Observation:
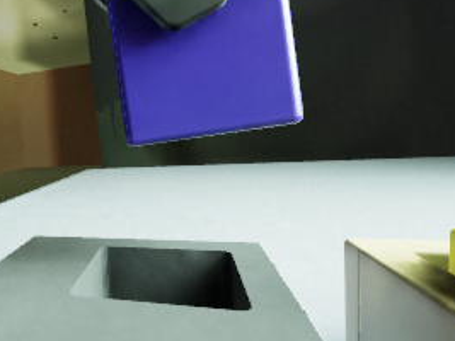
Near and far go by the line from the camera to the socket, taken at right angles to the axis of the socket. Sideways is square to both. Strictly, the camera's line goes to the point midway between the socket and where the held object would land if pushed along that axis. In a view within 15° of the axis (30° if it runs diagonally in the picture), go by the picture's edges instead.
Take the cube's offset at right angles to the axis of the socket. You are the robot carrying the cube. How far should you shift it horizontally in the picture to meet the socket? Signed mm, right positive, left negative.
-10 mm
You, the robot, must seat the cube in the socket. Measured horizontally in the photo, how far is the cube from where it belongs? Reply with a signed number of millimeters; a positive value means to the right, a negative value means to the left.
+10 mm
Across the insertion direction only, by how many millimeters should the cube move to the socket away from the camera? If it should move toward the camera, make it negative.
-9 mm
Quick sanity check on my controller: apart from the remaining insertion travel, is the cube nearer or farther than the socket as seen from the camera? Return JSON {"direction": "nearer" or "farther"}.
{"direction": "farther"}
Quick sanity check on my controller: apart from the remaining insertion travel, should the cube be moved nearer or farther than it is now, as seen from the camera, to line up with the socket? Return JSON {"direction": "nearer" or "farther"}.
{"direction": "nearer"}
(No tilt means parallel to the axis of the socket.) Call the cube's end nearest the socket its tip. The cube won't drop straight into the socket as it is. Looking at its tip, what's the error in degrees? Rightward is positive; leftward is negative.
+5°
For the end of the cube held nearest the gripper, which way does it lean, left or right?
left
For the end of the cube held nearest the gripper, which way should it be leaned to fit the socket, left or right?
right
